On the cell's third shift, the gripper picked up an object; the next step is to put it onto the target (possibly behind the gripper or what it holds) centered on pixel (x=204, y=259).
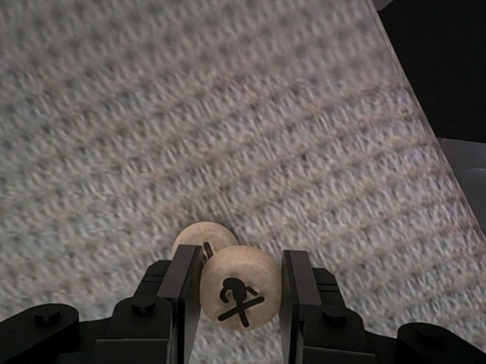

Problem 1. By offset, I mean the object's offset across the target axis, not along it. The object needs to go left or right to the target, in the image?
Left
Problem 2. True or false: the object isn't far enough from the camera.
True
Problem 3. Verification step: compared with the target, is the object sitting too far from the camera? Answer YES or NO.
NO
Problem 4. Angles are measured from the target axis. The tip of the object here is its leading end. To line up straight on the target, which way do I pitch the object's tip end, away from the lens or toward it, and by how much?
Away from the lens, 14.6°
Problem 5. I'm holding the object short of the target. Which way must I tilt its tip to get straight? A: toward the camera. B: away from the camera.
B
